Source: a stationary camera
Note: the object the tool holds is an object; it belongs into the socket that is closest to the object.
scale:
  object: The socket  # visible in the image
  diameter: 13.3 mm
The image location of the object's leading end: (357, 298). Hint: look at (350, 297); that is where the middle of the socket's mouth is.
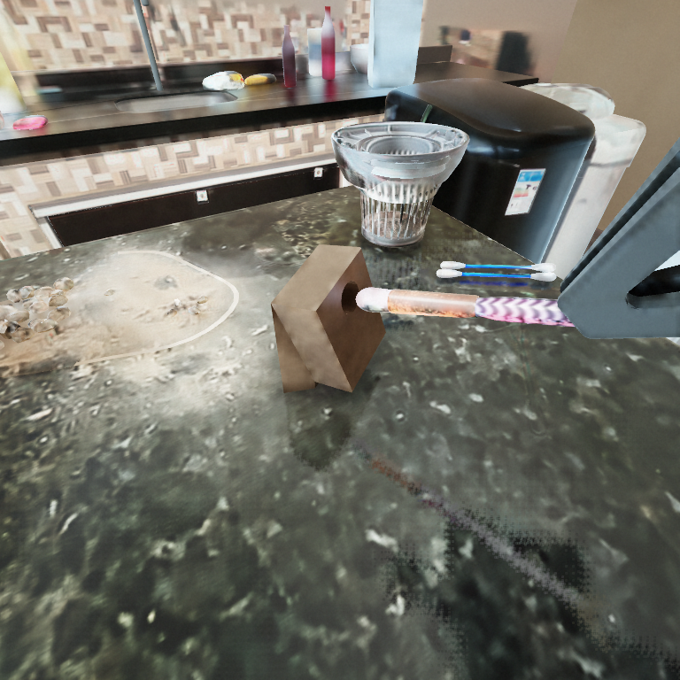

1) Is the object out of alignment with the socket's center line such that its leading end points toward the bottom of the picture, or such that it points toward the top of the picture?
Down
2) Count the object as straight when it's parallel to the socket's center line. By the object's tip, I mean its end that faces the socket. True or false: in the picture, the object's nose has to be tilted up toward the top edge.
True
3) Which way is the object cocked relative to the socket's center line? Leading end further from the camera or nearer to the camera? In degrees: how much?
2.0° further
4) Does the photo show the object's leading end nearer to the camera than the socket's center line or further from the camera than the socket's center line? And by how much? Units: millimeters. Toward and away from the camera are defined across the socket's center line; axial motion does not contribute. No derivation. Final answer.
0.4 mm further
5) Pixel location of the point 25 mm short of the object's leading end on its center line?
(416, 302)
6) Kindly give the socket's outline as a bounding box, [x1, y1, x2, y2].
[341, 280, 359, 314]
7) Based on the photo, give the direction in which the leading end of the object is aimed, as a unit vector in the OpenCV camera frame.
[-0.83, -0.12, 0.55]
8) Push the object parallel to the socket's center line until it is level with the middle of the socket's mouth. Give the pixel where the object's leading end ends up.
(350, 297)
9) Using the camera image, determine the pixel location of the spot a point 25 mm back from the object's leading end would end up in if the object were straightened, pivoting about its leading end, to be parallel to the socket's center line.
(416, 307)
